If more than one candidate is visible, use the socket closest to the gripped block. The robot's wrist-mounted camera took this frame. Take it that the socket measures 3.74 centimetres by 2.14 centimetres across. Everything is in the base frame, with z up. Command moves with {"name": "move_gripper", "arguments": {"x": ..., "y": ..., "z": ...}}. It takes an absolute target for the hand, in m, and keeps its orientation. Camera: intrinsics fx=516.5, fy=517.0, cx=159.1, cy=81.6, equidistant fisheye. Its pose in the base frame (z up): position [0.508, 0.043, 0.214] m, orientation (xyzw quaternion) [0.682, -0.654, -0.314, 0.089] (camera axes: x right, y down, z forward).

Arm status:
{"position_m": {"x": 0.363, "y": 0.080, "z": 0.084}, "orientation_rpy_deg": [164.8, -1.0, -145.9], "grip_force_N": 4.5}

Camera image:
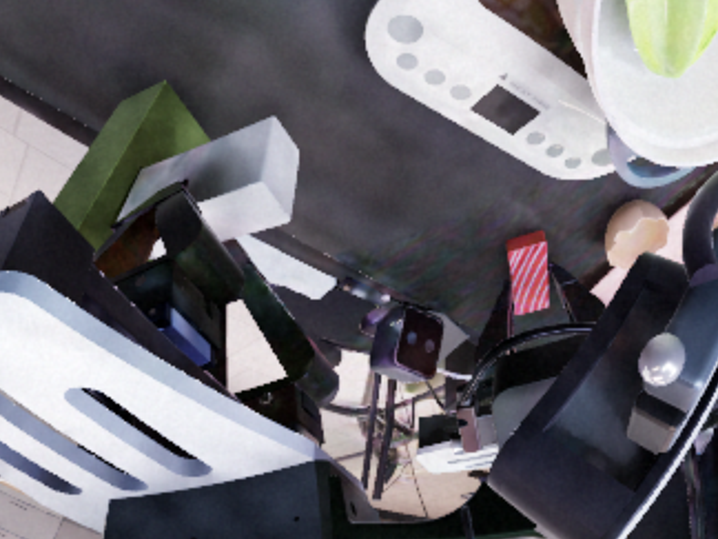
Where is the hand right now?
{"x": 0.363, "y": 0.080, "z": 0.084}
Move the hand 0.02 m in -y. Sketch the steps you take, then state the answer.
Now at {"x": 0.363, "y": 0.080, "z": 0.084}
Move by {"x": 0.000, "y": -0.020, "z": 0.000}
x: 0.363 + 0.000 = 0.363
y: 0.080 - 0.020 = 0.060
z: 0.084 + 0.000 = 0.084
Answer: {"name": "move_gripper", "arguments": {"x": 0.363, "y": 0.060, "z": 0.084}}
